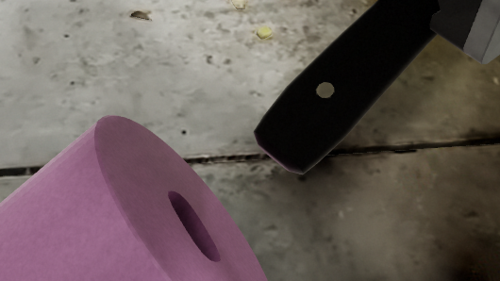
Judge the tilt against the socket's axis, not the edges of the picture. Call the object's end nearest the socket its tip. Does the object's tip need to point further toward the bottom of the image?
No
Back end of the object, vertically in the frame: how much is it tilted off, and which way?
8°, up
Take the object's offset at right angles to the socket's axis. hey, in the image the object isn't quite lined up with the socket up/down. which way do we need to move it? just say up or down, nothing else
down
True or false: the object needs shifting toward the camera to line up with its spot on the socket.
True
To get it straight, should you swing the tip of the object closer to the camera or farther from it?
farther
